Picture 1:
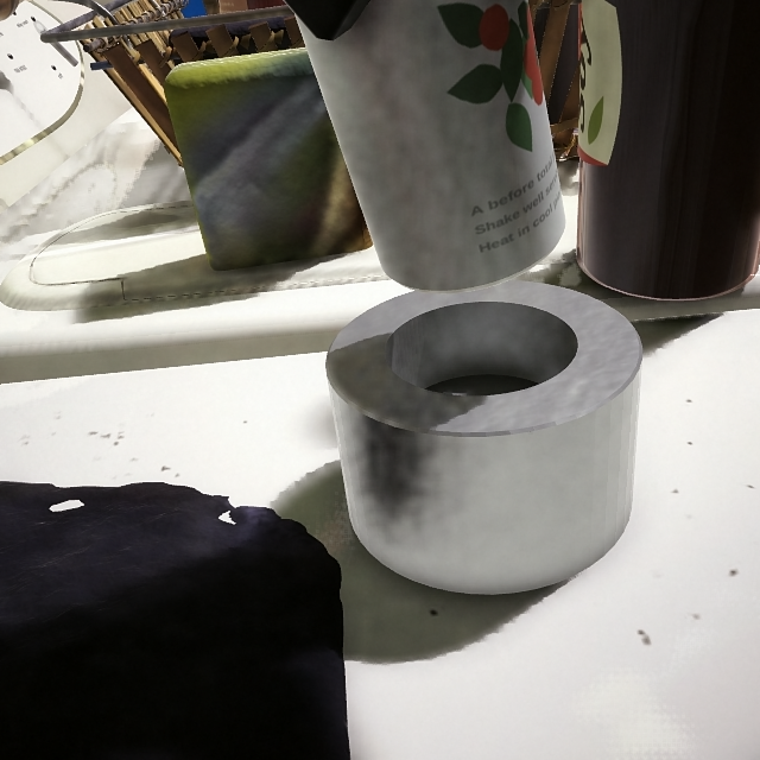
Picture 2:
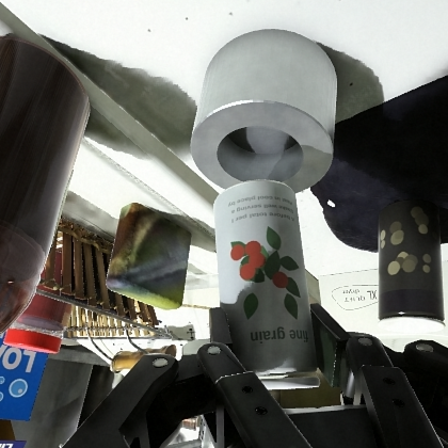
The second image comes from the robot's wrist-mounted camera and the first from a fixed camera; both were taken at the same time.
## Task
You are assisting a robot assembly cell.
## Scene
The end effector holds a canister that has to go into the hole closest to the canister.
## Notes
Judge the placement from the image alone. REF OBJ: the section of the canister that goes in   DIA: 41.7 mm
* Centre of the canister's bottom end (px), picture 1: (472, 245)
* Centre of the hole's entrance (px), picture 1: (479, 344)
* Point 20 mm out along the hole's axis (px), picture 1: (475, 266)
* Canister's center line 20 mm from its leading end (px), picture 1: (452, 162)
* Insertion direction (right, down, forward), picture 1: [0.11, 0.85, 0.51]
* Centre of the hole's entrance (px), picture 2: (259, 158)
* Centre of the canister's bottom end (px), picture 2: (254, 200)
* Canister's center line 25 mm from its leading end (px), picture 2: (257, 246)
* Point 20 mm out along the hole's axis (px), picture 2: (255, 190)
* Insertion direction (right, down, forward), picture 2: [0.15, -0.94, 0.32]
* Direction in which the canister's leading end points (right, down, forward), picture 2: [-0.04, -0.97, 0.25]
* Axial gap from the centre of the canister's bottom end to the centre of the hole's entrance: 25.1 mm
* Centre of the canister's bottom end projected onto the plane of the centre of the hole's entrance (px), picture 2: (259, 159)
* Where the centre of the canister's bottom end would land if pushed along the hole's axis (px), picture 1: (477, 344)
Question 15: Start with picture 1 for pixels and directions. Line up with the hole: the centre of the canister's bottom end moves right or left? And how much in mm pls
0.5 mm right
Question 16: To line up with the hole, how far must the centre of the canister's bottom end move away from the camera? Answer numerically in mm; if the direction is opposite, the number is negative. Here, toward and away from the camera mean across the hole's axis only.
0.0
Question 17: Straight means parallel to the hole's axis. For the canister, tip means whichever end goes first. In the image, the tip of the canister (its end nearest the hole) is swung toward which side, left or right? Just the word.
right
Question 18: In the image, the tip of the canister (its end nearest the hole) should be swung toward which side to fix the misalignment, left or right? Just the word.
left
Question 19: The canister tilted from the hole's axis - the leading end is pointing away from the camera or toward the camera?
Away
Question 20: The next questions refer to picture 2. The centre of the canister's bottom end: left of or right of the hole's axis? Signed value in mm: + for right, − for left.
0.2
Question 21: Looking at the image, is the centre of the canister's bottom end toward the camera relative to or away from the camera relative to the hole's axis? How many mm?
0.4 mm away
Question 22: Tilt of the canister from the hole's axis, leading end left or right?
Left
